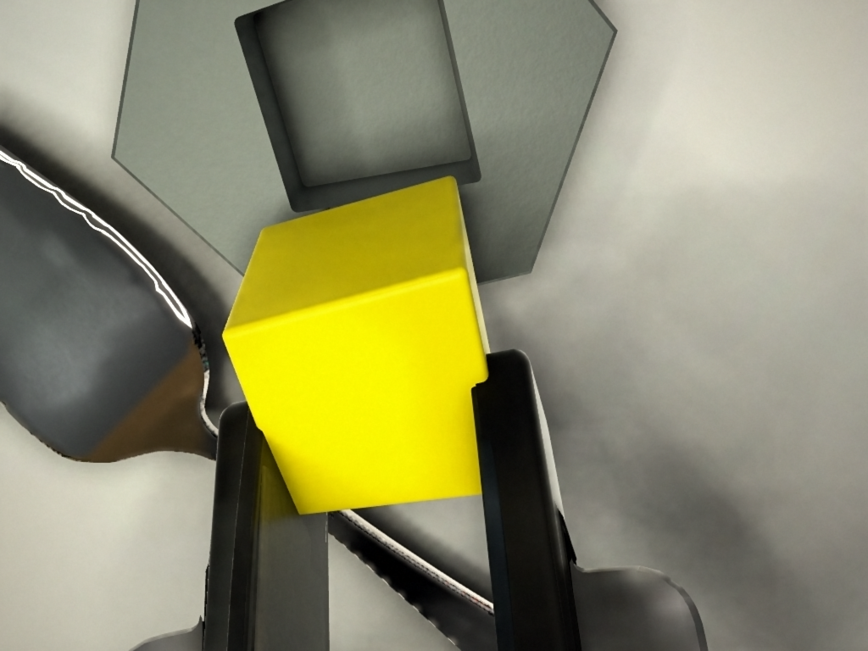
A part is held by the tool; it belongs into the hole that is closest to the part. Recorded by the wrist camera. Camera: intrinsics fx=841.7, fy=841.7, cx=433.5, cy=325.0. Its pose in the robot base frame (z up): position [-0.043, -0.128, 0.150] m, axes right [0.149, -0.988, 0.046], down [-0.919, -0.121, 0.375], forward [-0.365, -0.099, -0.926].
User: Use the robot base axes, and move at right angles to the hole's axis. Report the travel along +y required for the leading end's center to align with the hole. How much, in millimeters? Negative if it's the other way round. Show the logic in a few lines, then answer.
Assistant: Move right ≈ -2.3 mm, along [0.15, -0.99, 0.00]
Move toward the bottom of the picture ≈ -26.6 mm, along [-0.99, -0.15, 0.00]
y: -2.3 × -0.99 + -26.6 × -0.15 = 6.3 mm
=> 6.3

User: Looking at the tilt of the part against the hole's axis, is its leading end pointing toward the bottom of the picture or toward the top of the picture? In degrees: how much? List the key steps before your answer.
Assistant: Leading end at (380, 293)
20 mm back along its center line: (375, 369)
If it were straight, that would be at (378, 348)
The difference has a component of 21.3 px toward the bottom of the picture
At about 7.44 px/mm, that's 21.3 / 7.44 = 2.9 mm
Its tail end leans asin(2.9 / 20) = 8° that way, so its leading end points toward the top of the picture
=> Up, 8°

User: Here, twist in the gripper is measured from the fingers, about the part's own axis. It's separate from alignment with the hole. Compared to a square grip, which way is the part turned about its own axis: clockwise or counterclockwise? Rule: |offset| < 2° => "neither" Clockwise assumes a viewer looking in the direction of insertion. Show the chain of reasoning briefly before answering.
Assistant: Across its leading end, its midline runs from (288, 310) to (475, 275)
Square in the fingers, that would run from (289, 314) to (474, 271)
So it's rolled about 3° clockwise
=> Clockwise

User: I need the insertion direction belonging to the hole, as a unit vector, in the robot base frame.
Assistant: [0.00, 0.00, -1.00]

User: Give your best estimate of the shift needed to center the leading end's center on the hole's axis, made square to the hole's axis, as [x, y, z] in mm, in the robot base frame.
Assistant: [25.9, 6.3, 0.0]

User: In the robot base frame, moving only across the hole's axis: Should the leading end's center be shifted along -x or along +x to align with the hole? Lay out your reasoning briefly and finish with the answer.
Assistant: Move right ≈ -2.3 mm, along [0.15, -0.99, 0.00]
Move toward the bottom of the picture ≈ -26.6 mm, along [-0.99, -0.15, 0.00]
x: -2.3 × 0.15 + -26.6 × -0.99 = 26.0 mm
=> +x

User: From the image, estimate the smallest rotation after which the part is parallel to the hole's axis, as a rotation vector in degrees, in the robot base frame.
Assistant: [0, 8, 0]

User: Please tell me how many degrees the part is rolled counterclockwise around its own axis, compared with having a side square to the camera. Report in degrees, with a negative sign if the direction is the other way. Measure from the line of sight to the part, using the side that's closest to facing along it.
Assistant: 17

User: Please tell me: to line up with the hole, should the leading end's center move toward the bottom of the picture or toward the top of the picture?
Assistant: Up

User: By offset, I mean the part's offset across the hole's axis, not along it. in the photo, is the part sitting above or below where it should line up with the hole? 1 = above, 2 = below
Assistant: 2

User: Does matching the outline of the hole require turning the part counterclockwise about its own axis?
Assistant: Yes

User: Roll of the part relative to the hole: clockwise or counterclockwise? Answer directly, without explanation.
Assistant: Clockwise

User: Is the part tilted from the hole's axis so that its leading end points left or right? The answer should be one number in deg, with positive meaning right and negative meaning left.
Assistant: 1

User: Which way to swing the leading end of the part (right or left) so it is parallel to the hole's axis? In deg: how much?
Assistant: Left, 1°

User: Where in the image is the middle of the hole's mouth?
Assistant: (360, 95)

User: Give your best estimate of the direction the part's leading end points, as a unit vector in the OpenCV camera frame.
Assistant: [-0.02, -0.50, 0.86]

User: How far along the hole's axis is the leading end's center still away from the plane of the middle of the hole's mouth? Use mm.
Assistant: Unclear when looking along the axis: roughly 0 to 11 mm. A look from the side would help.

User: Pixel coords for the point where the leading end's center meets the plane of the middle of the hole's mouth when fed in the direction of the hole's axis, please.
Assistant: (381, 273)
